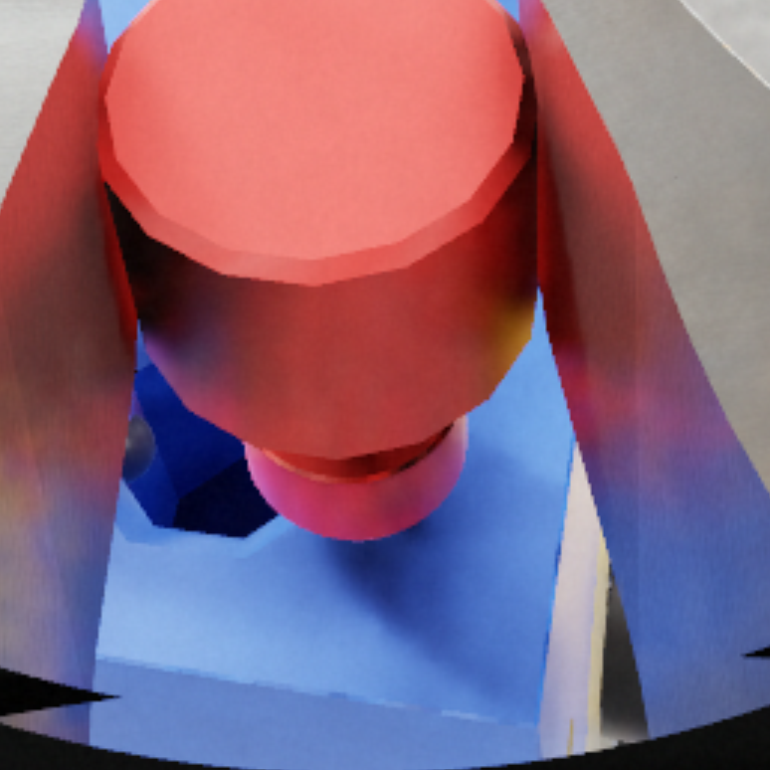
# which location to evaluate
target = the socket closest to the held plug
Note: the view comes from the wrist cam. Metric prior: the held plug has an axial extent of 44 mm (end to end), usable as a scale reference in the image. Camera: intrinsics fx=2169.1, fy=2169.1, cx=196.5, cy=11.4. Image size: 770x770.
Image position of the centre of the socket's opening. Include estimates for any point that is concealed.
[218, 416]
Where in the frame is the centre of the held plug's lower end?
[359, 466]
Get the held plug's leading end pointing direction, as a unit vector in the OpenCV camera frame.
[0.12, 0.66, 0.74]
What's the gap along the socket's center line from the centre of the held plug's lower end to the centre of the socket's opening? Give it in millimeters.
2 mm
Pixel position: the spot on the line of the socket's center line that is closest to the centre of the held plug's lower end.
[213, 403]
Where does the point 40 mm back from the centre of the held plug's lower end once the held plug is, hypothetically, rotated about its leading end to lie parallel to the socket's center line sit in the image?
[277, 165]
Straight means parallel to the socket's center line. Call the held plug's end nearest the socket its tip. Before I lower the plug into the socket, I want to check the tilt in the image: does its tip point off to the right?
No
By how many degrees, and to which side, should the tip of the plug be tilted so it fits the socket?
4° to the right
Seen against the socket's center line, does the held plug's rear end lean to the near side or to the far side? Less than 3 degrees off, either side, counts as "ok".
ok
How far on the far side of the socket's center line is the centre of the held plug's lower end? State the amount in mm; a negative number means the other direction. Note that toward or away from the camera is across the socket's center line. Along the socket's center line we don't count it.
-9
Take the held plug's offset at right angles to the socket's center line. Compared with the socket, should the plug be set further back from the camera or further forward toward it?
Further back
